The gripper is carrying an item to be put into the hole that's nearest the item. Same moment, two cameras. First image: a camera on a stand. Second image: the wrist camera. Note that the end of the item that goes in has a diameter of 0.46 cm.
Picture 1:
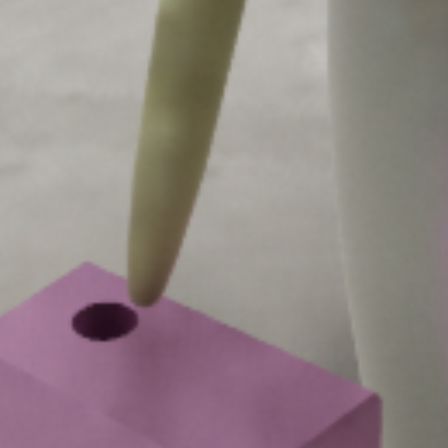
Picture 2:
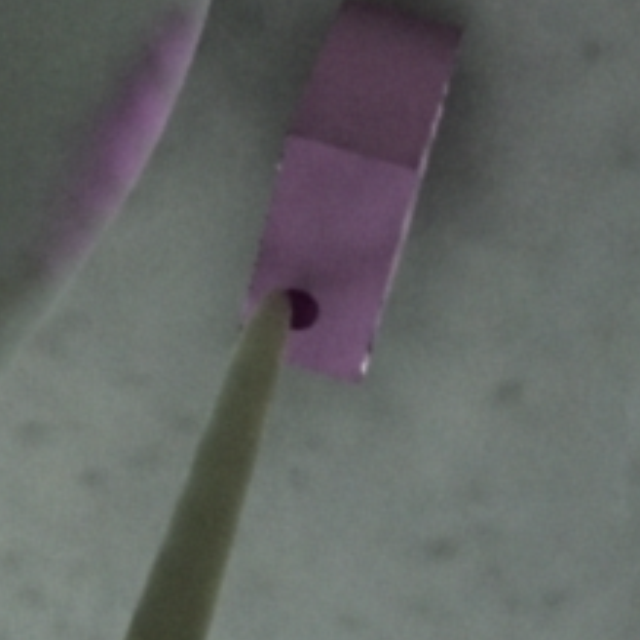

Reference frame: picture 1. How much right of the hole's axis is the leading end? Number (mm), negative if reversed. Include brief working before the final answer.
Leading end at (142, 301), hole at (104, 321)
Gap along the axis ≈ 1.9 mm
Pushed straight in, it lands at (144, 319)
Its miss has a component of 39.5 px right
Scale that way ≈ 12.68 px/mm
Offset = 39.5 / 12.68 = 3.1 mm
=> 3.1
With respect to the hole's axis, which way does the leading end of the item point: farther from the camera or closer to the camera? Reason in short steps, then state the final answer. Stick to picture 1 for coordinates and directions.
If it were straight, the item would be seen about 54° from end-on
It's seen about 41° from end-on
Its tail end leans 54 - 41 = 13° closer to the camera, so its leading end points farther from the camera
=> Farther
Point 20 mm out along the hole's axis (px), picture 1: (84, 114)
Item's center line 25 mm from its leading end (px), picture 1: (187, 73)
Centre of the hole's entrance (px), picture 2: (295, 309)
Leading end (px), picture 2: (278, 296)
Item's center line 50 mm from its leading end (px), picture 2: (226, 452)
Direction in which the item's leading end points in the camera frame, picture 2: [0.05, -0.18, 0.98]
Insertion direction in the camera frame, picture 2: [0.16, -0.43, 0.89]
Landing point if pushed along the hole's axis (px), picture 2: (281, 287)
